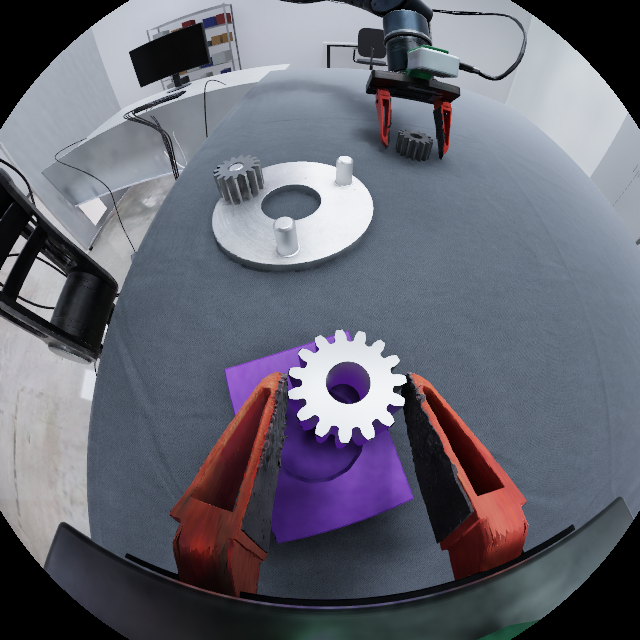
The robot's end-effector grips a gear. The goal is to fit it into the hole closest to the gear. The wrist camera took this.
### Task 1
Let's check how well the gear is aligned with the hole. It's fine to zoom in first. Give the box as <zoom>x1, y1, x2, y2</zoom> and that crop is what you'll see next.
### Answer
<zoom>230, 250, 510, 530</zoom>
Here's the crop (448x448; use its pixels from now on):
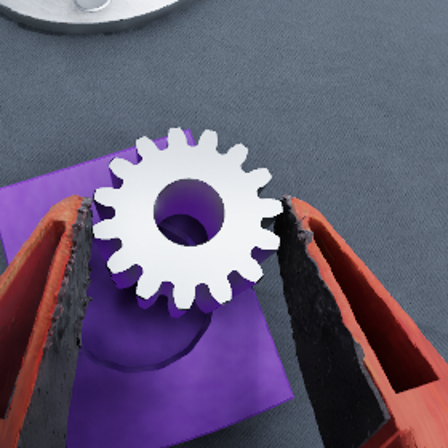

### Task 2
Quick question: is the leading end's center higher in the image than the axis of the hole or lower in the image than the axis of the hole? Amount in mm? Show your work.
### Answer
Leading end at (180, 240), hole at (133, 294)
Gap along the axis ≈ 6.2 mm
Pushed straight in, it lands at (178, 243)
Its miss has a component of 51.3 px toward the top of the picture
Scale that way ≈ 3.46 px/mm
Offset = 51.3 / 3.46 = 14.8 mm
Answer: higher, 14.8 mm

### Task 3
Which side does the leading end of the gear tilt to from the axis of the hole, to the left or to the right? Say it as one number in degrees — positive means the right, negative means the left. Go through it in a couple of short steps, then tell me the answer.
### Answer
Leading end at (180, 240)
20 mm back along its center line: (187, 219)
If it were straight, that would be at (187, 229)
The difference has a component of 0.4 px to the right
At about 4.41 px/mm, that's 0.4 / 4.41 = 0.1 mm
Its back end leans asin(0.1 / 20) = 0° that way
Answer: 0

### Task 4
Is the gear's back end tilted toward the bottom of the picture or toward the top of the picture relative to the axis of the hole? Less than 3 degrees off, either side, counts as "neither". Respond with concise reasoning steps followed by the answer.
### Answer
Leading end at (180, 240)
20 mm back along its center line: (187, 219)
If it were straight, that would be at (187, 229)
The difference has a component of 10.2 px toward the top of the picture
At about 4.32 px/mm, that's 10.2 / 4.32 = 2.4 mm
Its back end leans asin(2.4 / 20) = 7° that way, so its leading end points toward the bottom of the picture
Answer: up
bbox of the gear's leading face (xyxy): [103, 170, 256, 317]
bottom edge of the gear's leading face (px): (182, 317)
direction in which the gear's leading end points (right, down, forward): [0.01, 0.53, 0.85]
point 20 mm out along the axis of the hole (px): (130, 295)
